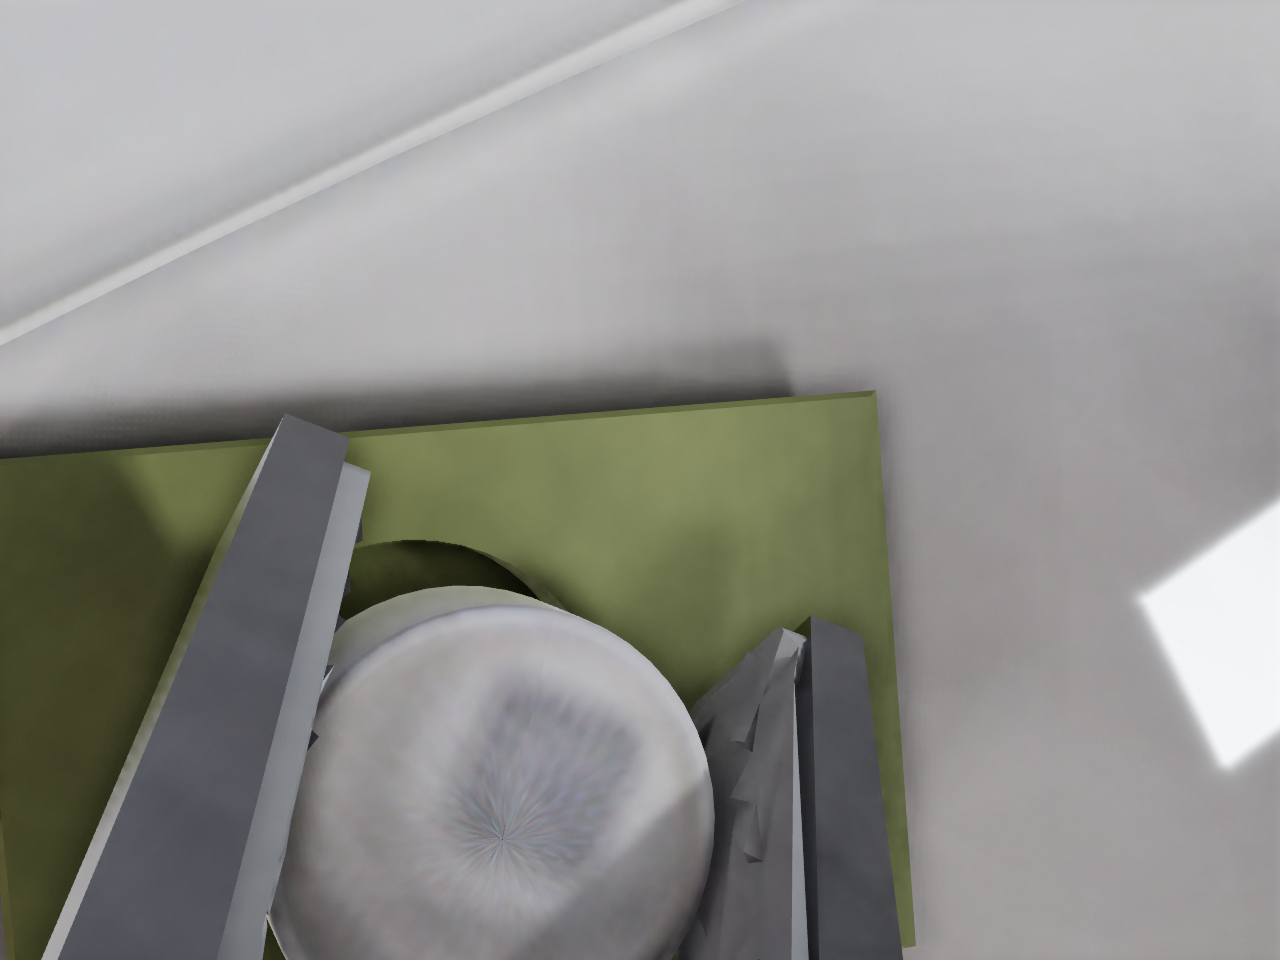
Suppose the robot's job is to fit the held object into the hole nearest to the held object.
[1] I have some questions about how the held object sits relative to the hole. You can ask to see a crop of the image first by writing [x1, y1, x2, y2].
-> [40, 210, 790, 960]
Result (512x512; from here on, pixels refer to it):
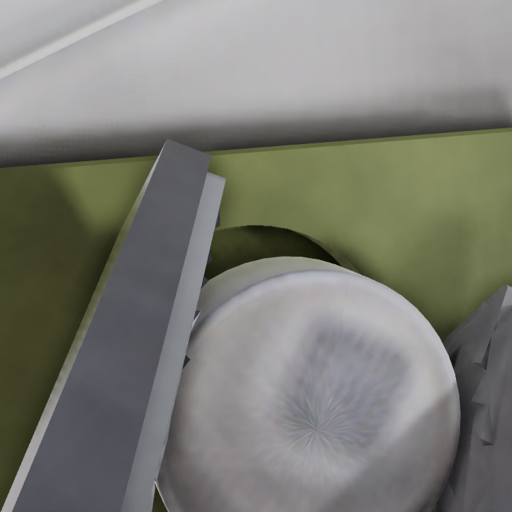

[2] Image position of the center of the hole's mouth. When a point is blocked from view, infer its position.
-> (253, 368)

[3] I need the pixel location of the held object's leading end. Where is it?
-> (283, 399)

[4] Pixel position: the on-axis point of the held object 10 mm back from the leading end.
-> (305, 420)

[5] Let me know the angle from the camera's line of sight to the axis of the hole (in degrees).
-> 15 degrees

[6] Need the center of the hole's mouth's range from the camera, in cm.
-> 12.4 cm

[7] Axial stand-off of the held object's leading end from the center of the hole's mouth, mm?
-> Hard to tell from nearly end-on: probably 0 to 13 mm. A side view would settle it.

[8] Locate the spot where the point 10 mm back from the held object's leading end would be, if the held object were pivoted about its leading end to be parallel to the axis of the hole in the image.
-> (303, 421)

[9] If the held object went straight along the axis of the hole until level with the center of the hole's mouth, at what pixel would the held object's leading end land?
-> (266, 380)

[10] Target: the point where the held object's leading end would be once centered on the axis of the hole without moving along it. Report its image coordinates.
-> (269, 385)

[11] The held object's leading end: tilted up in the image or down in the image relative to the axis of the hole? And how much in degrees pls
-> 0 degrees

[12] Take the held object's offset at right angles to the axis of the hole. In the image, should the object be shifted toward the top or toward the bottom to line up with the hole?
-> Toward the top

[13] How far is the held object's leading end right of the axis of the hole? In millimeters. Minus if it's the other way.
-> 1
